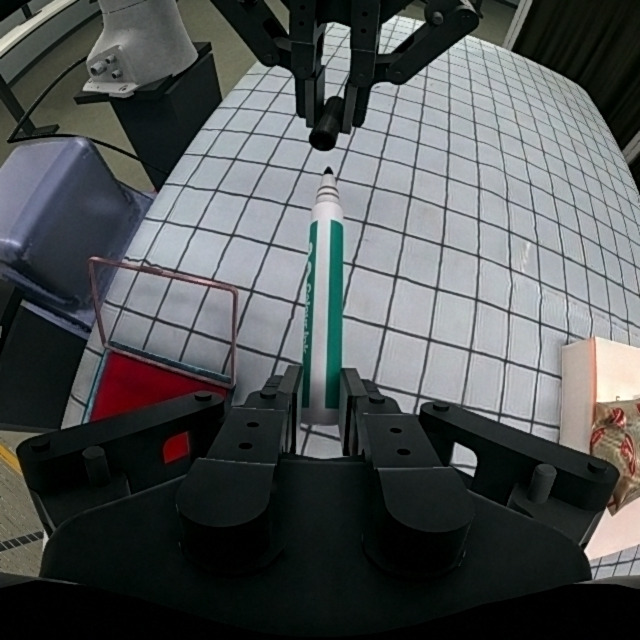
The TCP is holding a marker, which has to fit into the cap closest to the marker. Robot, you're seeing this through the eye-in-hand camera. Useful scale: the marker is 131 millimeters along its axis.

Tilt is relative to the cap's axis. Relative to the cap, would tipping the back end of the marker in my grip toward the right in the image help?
No
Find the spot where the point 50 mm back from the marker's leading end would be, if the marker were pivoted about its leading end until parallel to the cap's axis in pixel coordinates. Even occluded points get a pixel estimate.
[305, 239]
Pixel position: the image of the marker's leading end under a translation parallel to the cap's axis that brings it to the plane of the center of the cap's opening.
[334, 148]
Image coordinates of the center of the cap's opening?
[321, 141]
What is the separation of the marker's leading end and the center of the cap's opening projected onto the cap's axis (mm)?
17.4 mm
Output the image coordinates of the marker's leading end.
[328, 167]
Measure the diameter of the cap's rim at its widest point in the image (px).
22 px
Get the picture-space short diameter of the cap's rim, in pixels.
16 px
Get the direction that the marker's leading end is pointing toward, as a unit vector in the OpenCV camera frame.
[0.04, -0.96, 0.29]
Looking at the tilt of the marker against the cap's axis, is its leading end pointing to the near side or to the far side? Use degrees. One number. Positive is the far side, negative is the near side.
-1
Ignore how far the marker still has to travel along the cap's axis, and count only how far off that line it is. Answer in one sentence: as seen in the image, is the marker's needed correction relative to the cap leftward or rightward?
Its needed correction is leftward.
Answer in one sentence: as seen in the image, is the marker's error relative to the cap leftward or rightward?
Its error is rightward.
